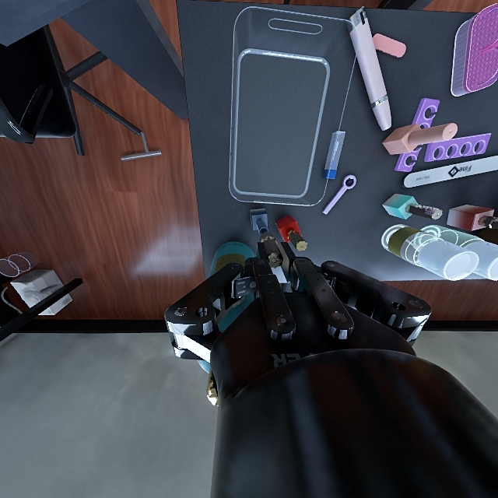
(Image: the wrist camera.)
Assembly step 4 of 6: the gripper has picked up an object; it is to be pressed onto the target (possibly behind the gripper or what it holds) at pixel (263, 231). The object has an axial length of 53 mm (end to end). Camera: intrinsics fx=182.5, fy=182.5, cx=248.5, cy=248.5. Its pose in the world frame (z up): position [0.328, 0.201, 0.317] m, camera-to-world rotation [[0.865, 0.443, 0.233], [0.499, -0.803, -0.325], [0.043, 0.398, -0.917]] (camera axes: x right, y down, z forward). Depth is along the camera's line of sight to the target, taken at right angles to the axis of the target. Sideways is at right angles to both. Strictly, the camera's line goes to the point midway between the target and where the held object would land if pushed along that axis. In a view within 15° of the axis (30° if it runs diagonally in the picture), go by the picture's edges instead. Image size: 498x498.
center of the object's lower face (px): (266, 238)
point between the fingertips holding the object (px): (271, 251)
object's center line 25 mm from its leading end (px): (269, 247)
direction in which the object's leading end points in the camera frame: [-0.05, -0.42, 0.90]
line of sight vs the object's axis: 23 deg
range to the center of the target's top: 24.3 cm
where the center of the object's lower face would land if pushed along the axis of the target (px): (263, 229)
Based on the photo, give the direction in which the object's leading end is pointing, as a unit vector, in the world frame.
[-0.02, 0.02, -1.00]
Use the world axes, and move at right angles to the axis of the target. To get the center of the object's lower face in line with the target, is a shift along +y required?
no
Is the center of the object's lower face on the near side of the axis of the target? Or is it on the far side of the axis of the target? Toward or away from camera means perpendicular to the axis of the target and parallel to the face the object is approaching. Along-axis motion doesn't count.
near side
